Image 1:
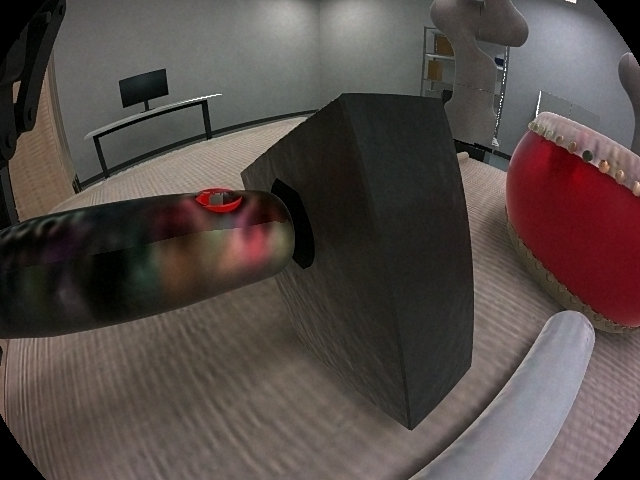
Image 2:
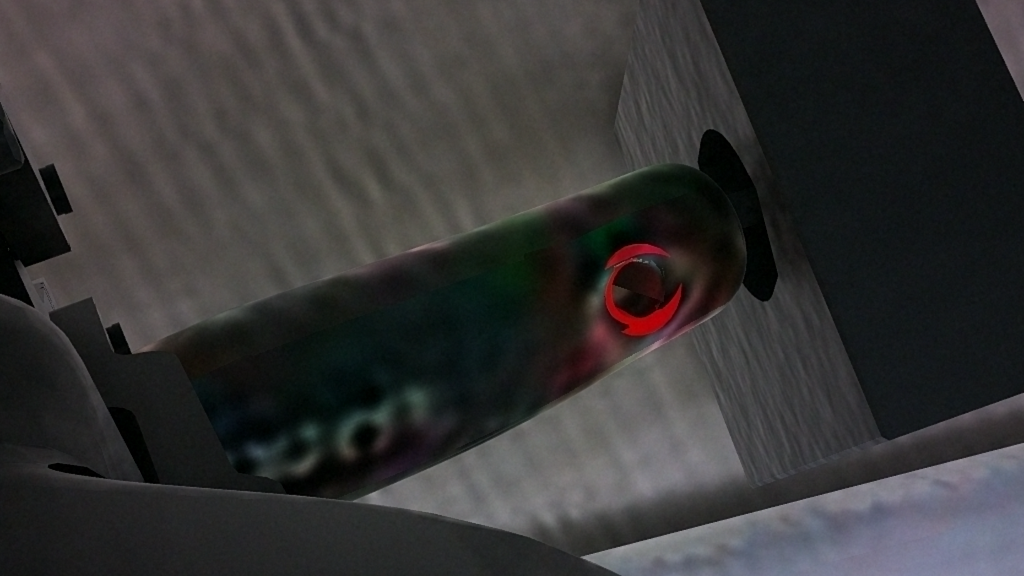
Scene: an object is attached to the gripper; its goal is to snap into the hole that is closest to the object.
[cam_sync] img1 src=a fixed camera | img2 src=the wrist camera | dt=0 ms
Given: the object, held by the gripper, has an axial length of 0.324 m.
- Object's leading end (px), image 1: [283, 227]
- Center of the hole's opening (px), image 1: [290, 225]
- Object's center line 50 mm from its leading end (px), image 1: [120, 268]
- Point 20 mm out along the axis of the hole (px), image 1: [231, 247]
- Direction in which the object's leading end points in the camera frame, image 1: [0.78, -0.22, 0.58]
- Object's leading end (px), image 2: [720, 220]
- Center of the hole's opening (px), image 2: [735, 215]
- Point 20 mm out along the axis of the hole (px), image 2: [614, 255]
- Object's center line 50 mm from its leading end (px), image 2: [430, 354]
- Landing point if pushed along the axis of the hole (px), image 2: [735, 215]
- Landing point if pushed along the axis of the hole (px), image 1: [290, 224]

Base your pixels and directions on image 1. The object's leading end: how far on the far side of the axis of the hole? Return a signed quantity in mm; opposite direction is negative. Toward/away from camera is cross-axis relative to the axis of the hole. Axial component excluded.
0

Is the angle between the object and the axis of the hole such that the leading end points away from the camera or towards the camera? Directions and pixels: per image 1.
Away

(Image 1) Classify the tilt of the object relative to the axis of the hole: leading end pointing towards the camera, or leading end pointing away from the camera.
Away

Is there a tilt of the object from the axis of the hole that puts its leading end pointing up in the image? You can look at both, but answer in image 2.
Yes

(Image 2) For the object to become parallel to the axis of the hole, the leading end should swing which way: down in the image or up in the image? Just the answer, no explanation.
Down
